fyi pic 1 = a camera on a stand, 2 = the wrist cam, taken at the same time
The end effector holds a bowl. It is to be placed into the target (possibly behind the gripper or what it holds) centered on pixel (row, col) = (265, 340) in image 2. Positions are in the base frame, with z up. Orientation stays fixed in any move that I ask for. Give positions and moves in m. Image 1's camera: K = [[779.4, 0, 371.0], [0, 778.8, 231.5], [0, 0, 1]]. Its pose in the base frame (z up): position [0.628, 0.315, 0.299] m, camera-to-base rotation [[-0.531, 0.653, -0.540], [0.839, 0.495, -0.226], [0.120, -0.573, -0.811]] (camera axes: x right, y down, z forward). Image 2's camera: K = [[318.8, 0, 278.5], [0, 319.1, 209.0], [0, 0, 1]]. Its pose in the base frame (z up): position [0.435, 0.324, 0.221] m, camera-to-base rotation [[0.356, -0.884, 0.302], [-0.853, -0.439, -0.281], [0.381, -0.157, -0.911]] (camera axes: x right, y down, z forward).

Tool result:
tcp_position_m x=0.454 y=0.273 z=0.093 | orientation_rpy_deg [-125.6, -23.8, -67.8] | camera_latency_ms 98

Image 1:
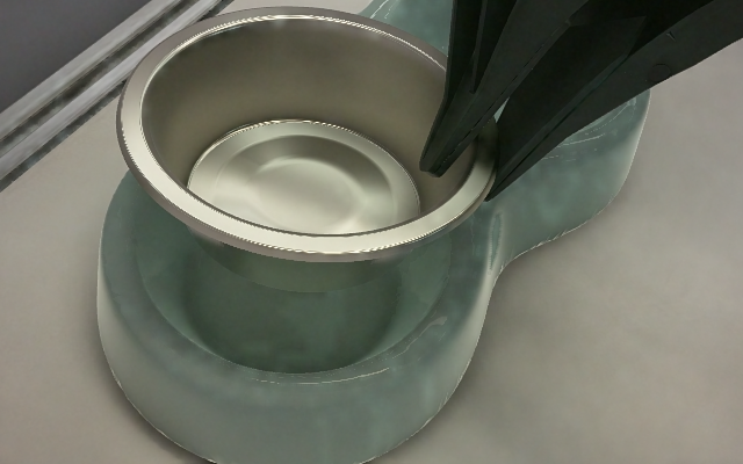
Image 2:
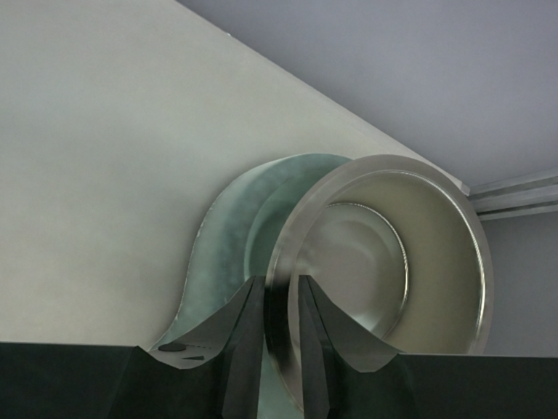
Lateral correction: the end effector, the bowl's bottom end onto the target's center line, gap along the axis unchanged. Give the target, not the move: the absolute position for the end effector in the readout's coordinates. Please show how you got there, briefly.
Now at x=0.454 y=0.273 z=0.093
Move by x=0.008 y=0.002 z=0.000
x: 0.454 + 0.008 = 0.462
y: 0.273 + 0.002 = 0.275
z: 0.093 + 0.000 = 0.093
Answer: x=0.462 y=0.275 z=0.093

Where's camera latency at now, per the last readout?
98 ms
